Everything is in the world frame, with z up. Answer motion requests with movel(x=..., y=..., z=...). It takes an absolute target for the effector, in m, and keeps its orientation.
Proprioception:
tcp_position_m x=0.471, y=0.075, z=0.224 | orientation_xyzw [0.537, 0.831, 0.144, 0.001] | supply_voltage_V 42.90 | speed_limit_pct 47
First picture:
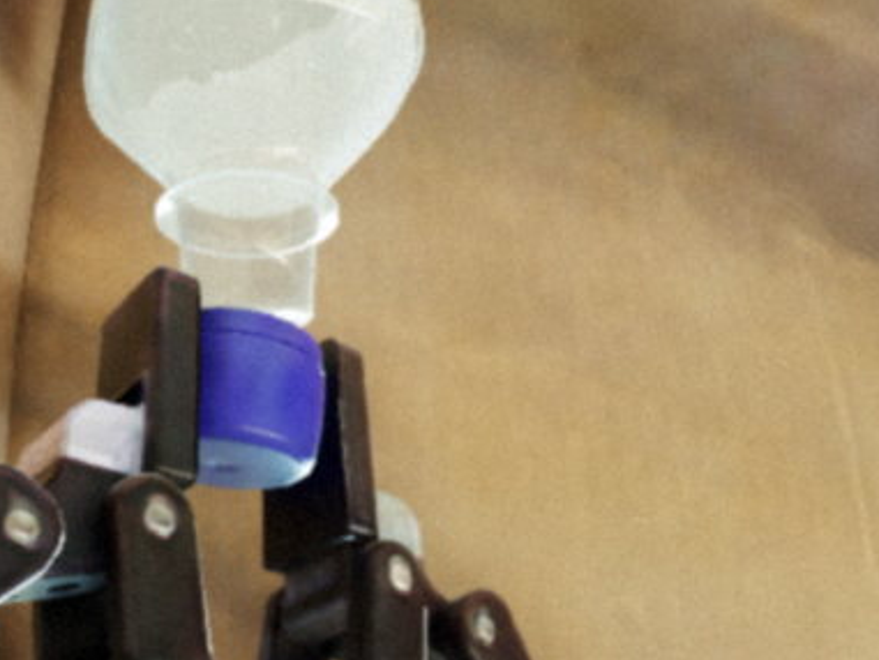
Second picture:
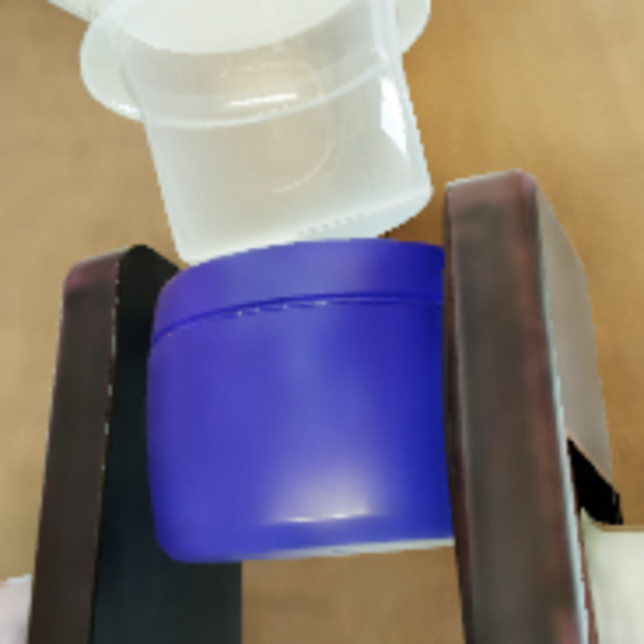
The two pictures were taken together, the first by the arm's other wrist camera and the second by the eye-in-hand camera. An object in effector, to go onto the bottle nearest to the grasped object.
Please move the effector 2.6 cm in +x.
movel(x=0.497, y=0.075, z=0.224)
